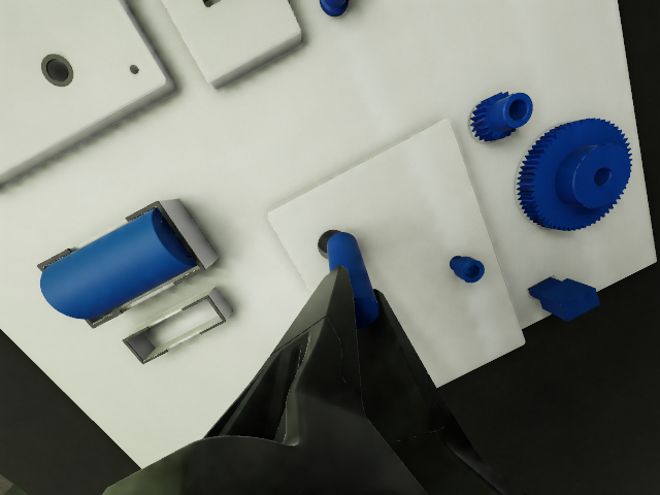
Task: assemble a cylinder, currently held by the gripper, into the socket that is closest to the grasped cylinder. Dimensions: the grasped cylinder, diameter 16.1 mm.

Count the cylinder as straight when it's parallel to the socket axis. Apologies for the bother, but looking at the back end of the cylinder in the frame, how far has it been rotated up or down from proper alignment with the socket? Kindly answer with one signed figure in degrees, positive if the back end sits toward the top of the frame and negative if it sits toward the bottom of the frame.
-16°

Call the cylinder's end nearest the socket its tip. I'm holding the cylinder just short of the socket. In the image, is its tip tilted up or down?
Up

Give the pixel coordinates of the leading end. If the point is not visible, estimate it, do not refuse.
(342, 245)

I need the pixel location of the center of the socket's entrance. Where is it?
(333, 245)

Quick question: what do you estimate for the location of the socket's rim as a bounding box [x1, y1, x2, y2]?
[317, 229, 348, 260]

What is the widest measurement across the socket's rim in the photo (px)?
31 px

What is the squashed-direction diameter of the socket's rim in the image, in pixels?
30 px

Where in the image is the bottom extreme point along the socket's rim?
(333, 260)

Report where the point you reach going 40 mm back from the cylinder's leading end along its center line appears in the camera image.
(353, 296)

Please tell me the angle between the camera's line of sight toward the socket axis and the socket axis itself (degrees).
15°

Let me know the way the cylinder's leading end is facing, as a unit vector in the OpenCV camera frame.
[-0.07, -0.50, 0.86]

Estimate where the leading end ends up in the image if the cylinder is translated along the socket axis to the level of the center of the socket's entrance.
(340, 243)
